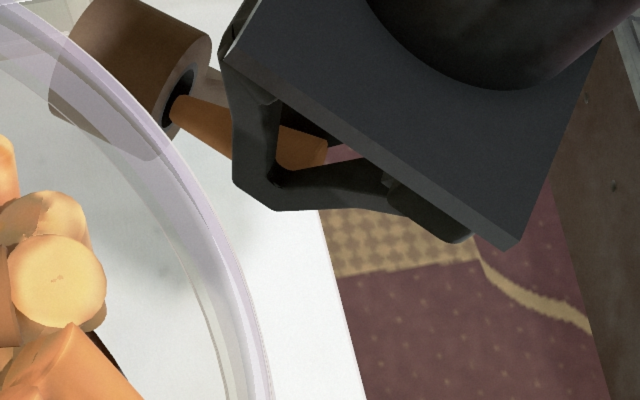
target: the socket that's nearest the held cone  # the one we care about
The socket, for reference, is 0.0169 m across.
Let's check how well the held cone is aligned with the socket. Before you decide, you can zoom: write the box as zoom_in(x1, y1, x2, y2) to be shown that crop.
zoom_in(130, 0, 400, 270)
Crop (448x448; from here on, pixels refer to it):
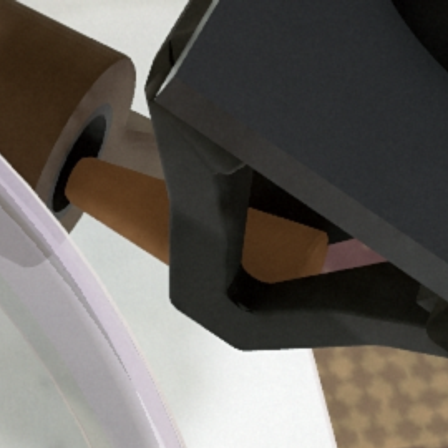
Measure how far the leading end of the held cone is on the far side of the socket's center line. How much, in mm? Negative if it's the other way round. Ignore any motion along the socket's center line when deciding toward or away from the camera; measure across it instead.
-7
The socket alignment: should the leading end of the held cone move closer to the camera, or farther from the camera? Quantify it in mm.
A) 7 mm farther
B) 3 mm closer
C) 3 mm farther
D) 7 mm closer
A
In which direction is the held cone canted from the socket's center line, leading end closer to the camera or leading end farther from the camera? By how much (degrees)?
farther, 1.4°
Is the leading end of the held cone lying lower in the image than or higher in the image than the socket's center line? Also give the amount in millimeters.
lower, 2 mm
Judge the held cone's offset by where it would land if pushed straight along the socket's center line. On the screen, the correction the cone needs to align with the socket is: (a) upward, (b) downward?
(a) upward
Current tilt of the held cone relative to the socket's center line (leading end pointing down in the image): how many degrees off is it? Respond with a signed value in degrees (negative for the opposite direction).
1.4
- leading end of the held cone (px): (73, 176)
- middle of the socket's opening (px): (79, 163)
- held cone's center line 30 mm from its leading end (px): (246, 258)
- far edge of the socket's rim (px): (91, 169)
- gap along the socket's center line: 2 mm
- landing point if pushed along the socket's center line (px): (62, 171)
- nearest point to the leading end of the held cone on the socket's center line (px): (90, 169)
